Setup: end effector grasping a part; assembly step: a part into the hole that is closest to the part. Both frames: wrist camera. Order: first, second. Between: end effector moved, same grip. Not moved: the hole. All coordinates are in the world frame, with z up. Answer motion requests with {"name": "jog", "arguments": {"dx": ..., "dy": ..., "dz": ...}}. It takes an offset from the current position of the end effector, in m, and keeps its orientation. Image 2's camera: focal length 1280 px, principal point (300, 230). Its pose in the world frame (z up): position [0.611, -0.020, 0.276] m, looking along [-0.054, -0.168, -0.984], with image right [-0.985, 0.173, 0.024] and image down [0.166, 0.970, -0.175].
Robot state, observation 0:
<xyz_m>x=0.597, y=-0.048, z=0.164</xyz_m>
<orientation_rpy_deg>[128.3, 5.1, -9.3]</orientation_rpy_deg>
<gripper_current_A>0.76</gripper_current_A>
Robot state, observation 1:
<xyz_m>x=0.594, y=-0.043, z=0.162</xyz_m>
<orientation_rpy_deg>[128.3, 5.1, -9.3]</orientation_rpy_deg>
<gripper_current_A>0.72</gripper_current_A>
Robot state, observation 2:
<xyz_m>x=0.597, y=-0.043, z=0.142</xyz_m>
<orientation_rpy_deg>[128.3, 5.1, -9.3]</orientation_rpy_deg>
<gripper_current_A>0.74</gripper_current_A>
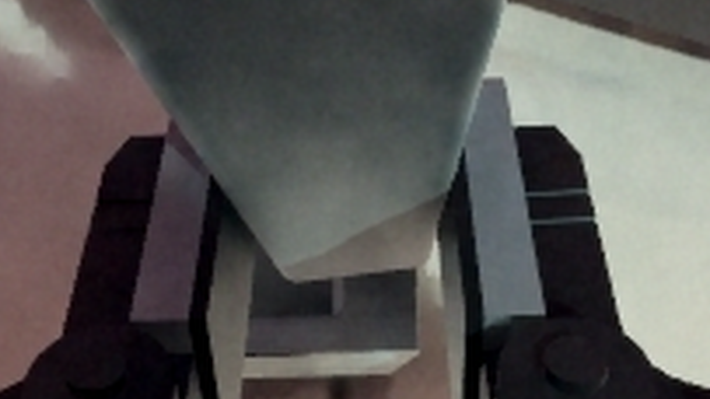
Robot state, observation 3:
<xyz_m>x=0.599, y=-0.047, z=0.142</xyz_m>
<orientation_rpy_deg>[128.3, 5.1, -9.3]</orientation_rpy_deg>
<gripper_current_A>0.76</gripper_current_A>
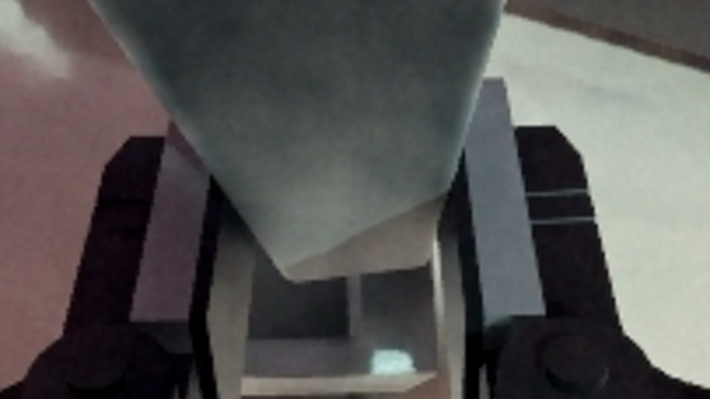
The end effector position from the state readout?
x=0.599, y=-0.047, z=0.142
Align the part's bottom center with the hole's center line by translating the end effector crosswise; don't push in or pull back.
{"name": "jog", "arguments": {"dx": 0.010, "dy": 0.006, "dz": 0.000}}
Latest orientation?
[128.3, 5.1, -9.3]
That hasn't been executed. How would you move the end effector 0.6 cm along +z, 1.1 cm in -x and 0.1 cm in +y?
{"name": "jog", "arguments": {"dx": -0.011, "dy": 0.001, "dz": 0.006}}
